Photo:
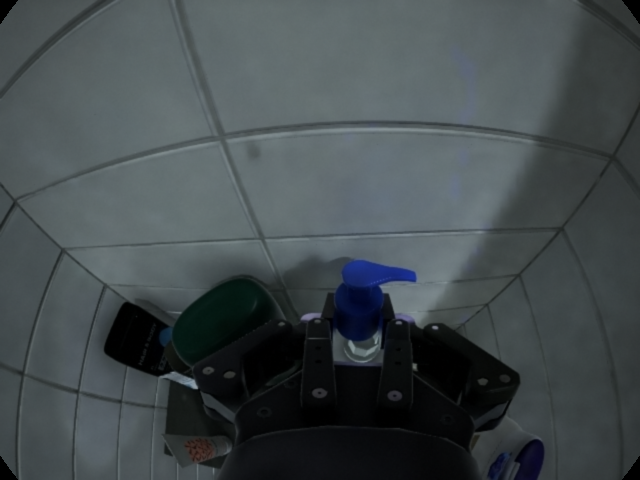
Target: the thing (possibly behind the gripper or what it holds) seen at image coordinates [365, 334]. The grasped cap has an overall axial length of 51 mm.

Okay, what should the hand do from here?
Tilt the grasped cap's top 5° right and 13° towards the camera, pivoting on its lower end. Move the grasped cap 7.7 mm right. Then guide it straight on.
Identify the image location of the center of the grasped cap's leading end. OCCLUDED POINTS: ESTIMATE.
[357, 322]
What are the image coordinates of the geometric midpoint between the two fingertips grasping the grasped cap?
[358, 306]
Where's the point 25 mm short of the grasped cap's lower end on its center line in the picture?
[358, 300]
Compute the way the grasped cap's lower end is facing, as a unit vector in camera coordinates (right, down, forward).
[0.08, 0.75, 0.66]
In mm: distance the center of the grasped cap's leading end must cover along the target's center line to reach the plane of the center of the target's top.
Can't tell exactly from this far: about 23 to 45 mm. A closer look would settle it.
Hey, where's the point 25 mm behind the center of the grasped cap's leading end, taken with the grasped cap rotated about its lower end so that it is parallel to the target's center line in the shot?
[359, 309]
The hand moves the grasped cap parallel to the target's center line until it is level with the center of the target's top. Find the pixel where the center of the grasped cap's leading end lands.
[355, 332]
